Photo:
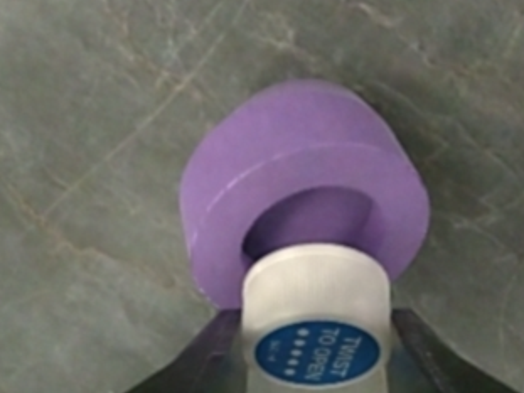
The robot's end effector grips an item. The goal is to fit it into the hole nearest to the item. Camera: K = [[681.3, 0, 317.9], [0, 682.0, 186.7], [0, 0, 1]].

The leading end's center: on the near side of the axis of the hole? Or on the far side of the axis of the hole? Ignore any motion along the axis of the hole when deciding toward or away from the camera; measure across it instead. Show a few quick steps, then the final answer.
Leading end at (316, 289), hole at (314, 244)
Gap along the axis ≈ 8.7 mm
Pushed straight in, it lands at (305, 260)
Its miss has a component of 11.7 px to the far side
Scale that way ≈ 3.08 px/mm
Offset = 11.7 / 3.08 = 3.8 mm
Final answer: Far side
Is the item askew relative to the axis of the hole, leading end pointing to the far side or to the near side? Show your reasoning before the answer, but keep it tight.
Leading end at (316, 289)
10 mm back along its center line: (317, 330)
If it were straight, that would be at (329, 325)
The difference has a component of 1.1 px to the far side
At about 2.99 px/mm, that's 1.1 / 2.99 = 0.4 mm
Its back end leans asin(0.4 / 10) = 2° that way, so its leading end points to the near side
Final answer: Near side
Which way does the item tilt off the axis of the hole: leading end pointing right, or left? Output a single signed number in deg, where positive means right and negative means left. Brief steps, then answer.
Leading end at (316, 289)
10 mm back along its center line: (317, 330)
If it were straight, that would be at (329, 325)
The difference has a component of 13.2 px left
At about 4.96 px/mm, that's 13.2 / 4.96 = 2.7 mm
Its back end leans asin(2.7 / 10) = 16° that way, so its leading end points right
Final answer: 16
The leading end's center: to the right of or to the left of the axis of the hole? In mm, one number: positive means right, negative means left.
-3.1
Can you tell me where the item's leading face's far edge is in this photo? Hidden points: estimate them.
(331, 327)
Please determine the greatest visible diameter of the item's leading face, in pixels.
145 px
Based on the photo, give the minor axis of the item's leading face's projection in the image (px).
85 px
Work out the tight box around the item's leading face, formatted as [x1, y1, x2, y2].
[243, 243, 388, 328]
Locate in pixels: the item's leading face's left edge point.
(246, 299)
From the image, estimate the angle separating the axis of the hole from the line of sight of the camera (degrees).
47°
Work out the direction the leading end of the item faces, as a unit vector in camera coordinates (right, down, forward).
[-0.02, -0.72, 0.69]
